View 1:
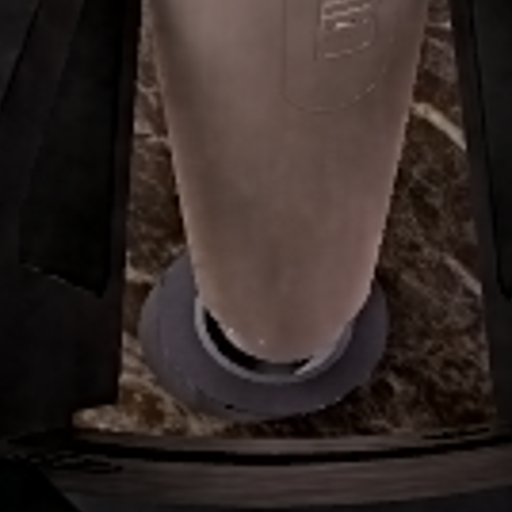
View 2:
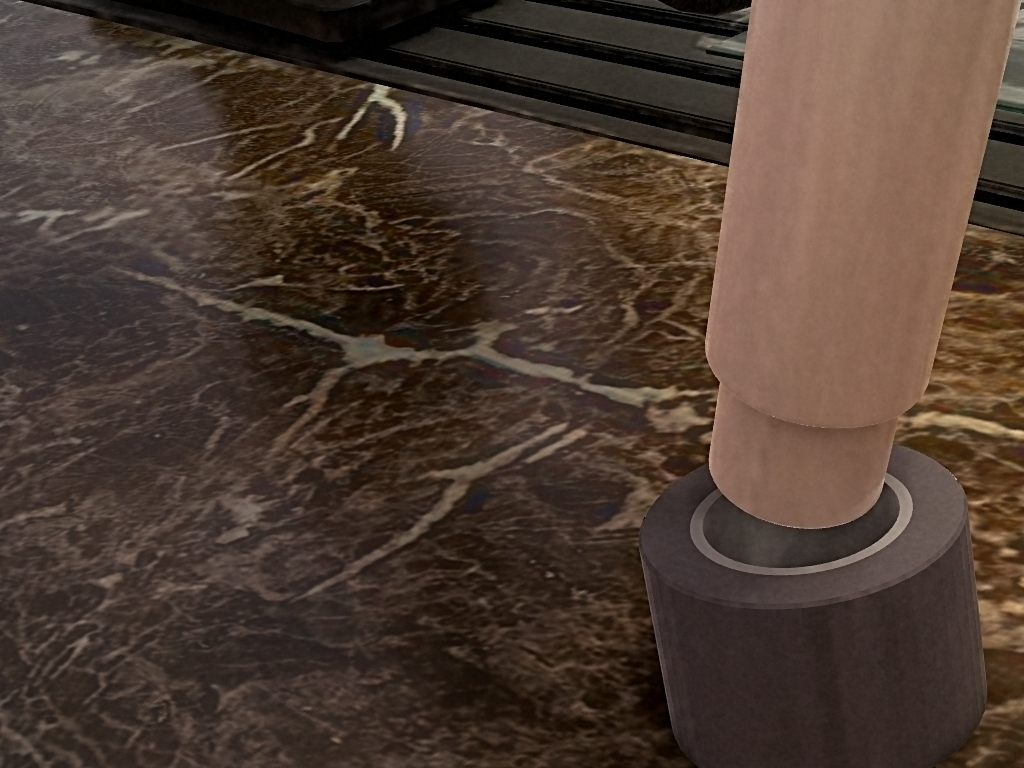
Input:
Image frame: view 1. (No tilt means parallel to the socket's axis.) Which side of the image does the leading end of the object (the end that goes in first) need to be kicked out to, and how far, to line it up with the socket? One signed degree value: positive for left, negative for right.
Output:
12°
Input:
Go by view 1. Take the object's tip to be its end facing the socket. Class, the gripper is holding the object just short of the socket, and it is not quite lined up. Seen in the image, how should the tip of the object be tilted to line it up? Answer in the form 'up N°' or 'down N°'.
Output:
up 12°
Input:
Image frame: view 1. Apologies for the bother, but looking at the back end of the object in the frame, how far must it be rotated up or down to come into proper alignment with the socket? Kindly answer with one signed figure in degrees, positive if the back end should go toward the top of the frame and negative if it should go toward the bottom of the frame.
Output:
-12°
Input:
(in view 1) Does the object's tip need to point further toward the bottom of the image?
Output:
No
